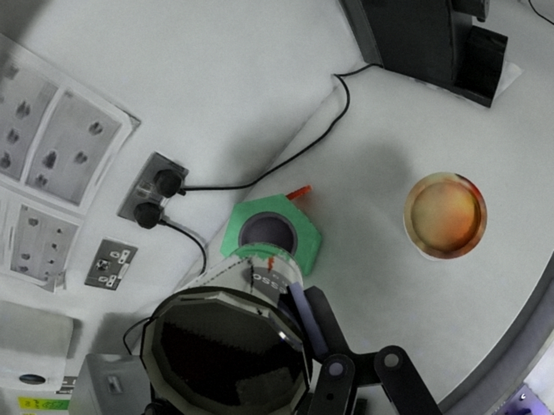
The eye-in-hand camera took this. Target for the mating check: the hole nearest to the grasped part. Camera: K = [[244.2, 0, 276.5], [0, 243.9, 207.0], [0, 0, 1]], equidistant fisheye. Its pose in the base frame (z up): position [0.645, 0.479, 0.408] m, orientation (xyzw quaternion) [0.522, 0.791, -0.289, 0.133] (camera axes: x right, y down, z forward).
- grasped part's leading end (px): (260, 283)
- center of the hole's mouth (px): (267, 241)
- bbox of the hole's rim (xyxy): [241, 214, 294, 267]
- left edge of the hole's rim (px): (241, 241)
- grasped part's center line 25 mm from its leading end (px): (256, 292)
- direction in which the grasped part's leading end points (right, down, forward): [0.06, 0.01, 1.00]
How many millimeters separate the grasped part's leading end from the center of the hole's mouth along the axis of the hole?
Hard to tell from nearly end-on: probably 126 to 163 mm. A side view would help.
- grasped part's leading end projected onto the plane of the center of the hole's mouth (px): (270, 264)
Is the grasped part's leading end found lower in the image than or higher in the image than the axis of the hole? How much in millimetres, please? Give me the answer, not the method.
lower, 34 mm
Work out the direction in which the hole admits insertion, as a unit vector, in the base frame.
[0.00, -0.54, -0.84]
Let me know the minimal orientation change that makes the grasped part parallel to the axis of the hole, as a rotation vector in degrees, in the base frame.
[1, -5, 3]
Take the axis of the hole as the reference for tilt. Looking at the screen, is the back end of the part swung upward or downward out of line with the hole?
downward
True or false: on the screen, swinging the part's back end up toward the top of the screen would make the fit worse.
False
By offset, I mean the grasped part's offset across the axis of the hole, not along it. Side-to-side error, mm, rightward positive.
4 mm
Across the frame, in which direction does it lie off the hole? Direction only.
right
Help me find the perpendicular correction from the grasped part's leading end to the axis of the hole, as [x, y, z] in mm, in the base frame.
[-29.4, -15.0, 9.5]
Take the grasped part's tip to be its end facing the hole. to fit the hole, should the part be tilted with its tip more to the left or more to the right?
left
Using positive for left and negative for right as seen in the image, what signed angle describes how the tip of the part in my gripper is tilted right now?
-2°
